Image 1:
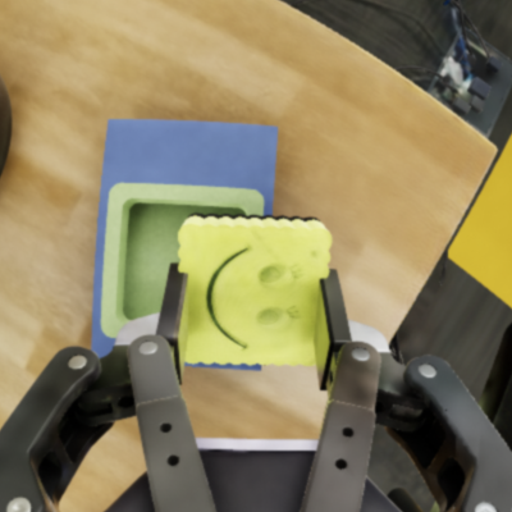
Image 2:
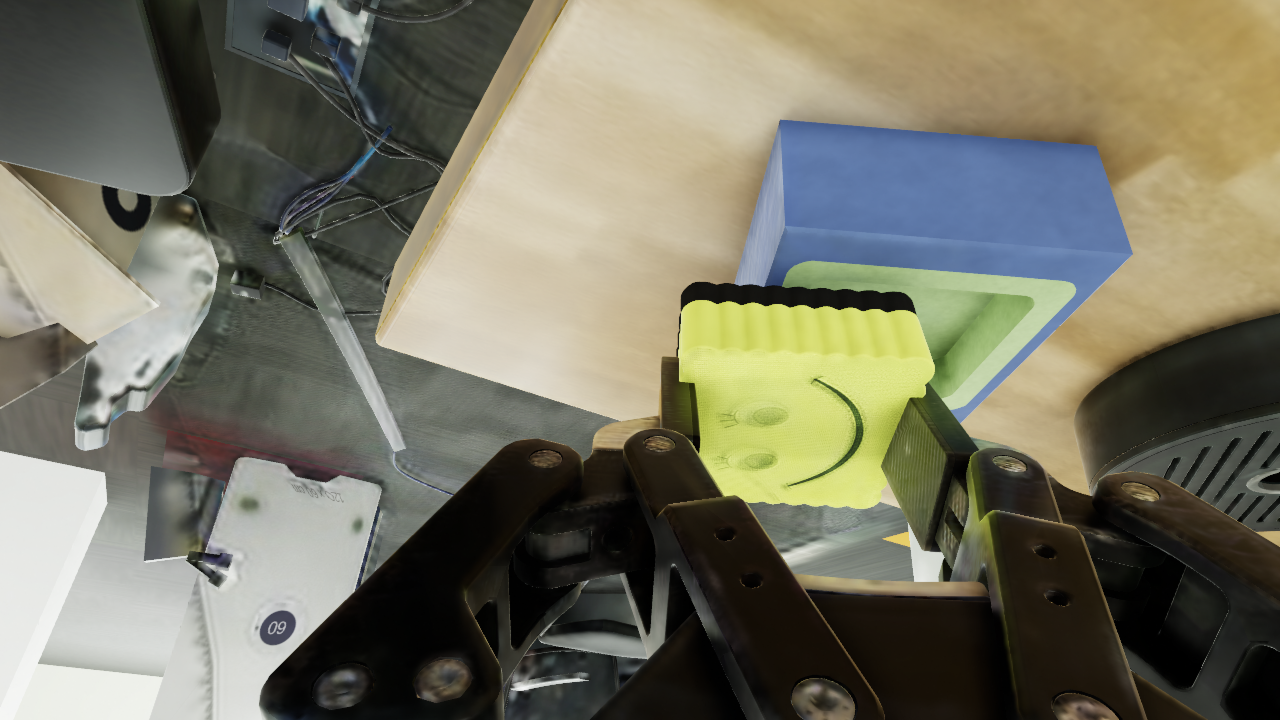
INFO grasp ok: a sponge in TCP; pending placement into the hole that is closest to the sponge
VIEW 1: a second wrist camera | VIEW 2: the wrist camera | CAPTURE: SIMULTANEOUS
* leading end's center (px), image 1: (251, 280)
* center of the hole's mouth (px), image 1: (180, 263)
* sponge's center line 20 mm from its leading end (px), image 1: (252, 297)
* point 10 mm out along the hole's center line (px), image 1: (177, 263)
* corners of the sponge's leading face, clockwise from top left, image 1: (184, 212), (323, 216), (312, 342), (186, 339)
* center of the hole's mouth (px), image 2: (888, 346)
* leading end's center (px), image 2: (780, 368)
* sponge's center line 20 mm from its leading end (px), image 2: (789, 432)
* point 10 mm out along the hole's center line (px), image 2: (893, 381)
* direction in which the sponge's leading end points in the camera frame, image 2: [0.05, -0.69, 0.72]
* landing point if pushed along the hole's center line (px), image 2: (779, 327)
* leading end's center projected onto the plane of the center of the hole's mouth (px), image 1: (250, 279)

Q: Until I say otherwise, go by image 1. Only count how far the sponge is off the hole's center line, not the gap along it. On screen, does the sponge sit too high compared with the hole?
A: No

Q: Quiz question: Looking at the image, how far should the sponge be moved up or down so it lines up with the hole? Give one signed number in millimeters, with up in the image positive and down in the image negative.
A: +6.6 mm

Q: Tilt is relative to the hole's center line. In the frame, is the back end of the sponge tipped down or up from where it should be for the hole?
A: down

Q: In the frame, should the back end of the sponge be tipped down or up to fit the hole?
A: up

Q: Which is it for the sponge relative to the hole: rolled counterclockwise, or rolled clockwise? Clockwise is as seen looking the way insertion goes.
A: counterclockwise
